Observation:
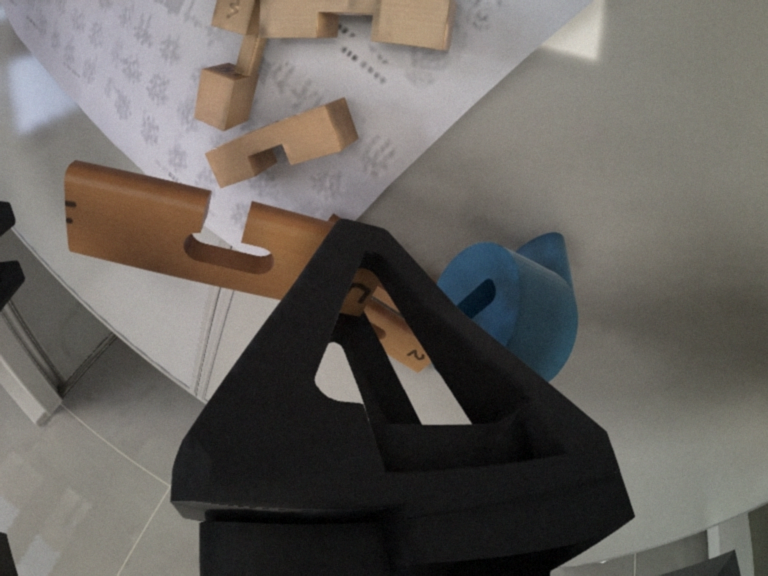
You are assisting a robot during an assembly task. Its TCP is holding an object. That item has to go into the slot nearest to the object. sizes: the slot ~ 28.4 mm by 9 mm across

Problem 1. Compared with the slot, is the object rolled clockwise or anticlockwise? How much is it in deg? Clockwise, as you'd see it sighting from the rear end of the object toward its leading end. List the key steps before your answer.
Across its leading end, its midline runs from [356, 311] to [393, 243]
Matched to the slot, that would run from [355, 305] to [395, 249]
So it's rolled about 11° anticlockwise
So: 11° anticlockwise
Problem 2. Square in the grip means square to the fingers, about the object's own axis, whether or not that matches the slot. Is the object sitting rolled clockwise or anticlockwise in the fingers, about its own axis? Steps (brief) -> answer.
Across its leading end, its midline runs from [356, 311] to [393, 243]
Square in the fingers, that would run from [355, 307] to [394, 247]
So it's rolled about 7° anticlockwise
So: Anticlockwise
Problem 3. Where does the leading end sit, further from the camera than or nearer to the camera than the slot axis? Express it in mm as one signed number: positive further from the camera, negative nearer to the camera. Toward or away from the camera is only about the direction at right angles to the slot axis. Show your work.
Leading end at [373, 279], slot at [466, 310]
Gap along the axis ≈ 32.8 mm
Pushed straight in, it lands at [458, 306]
Its miss has a component of 8.4 px further from the camera
Scale that way ≈ 1.77 px/mm
Offset = 8.4 / 1.77 = 4.7 mm
So: 4.7
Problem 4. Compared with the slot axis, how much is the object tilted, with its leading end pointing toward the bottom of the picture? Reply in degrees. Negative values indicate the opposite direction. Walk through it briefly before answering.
Leading end at [373, 279]
50 mm back along its center line: [206, 239]
If it were straight, that would be at [209, 227]
The difference has a component of 12.6 px toward the bottom of the picture
At about 3.73 px/mm, that's 12.6 / 3.73 = 3.4 mm
Its rear end leans asin(3.4 / 50) = 4° that way, so its leading end points toward the top of the picture
So: -4
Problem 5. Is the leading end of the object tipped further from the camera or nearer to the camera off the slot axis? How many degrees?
1° nearer
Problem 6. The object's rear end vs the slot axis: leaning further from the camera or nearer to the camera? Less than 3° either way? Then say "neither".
neither
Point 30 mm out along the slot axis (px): [388, 284]
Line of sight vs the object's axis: 68°
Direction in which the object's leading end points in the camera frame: [0.89, 0.21, 0.40]
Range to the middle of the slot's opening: 12.4 cm
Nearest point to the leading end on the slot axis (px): [379, 282]
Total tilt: 4°
